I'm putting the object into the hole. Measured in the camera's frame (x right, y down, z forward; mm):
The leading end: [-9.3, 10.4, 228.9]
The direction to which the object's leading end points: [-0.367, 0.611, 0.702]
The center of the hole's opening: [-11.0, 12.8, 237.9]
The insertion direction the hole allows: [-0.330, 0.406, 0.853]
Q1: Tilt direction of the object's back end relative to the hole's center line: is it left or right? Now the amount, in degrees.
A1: 3° right
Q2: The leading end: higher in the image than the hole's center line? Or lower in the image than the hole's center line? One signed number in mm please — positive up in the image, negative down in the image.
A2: -1.7
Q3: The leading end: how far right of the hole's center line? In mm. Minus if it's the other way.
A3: -1.4
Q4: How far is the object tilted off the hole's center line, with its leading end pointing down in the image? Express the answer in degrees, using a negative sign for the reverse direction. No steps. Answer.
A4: 14
